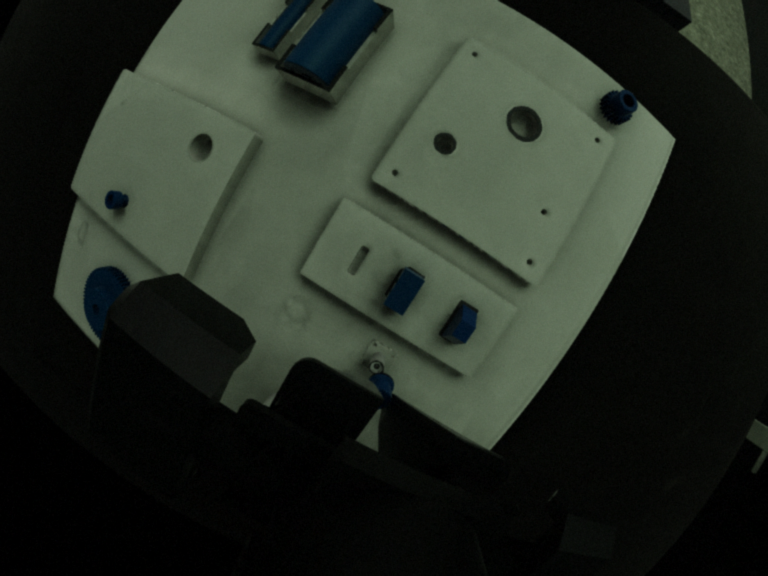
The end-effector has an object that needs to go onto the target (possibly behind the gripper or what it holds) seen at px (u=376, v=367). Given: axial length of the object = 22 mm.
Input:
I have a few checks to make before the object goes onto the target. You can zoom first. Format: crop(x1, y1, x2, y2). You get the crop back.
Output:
crop(330, 320, 430, 420)
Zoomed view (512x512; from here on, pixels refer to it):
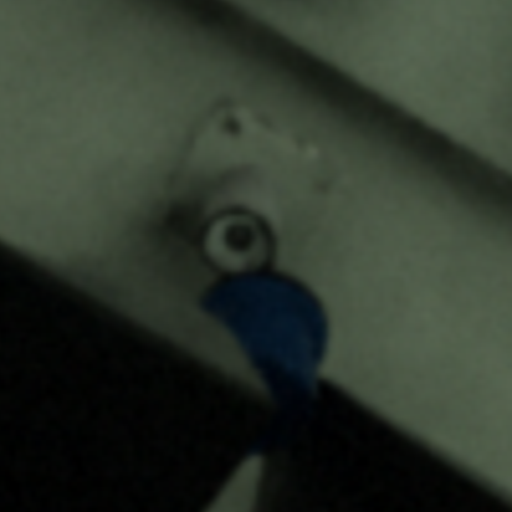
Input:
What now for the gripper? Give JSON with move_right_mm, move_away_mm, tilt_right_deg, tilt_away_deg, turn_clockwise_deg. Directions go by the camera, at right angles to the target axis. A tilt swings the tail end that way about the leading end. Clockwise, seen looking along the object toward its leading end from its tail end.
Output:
{"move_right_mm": -4.2, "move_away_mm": -5.0, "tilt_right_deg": 0, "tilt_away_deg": -8, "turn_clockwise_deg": 0}
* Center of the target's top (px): [236, 244]
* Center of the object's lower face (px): [260, 324]
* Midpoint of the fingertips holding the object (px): [254, 380]
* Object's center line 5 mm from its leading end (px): [256, 350]
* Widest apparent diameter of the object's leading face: 137 px
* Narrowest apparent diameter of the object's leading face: 113 px
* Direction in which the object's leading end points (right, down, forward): [0.09, -0.28, 0.96]
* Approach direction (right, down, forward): [0.06, -0.15, 0.99]
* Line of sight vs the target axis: 22 deg
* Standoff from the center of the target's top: 8.6 mm
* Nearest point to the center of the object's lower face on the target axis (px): [229, 274]
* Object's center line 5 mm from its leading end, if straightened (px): [257, 344]
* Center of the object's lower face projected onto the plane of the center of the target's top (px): [266, 292]
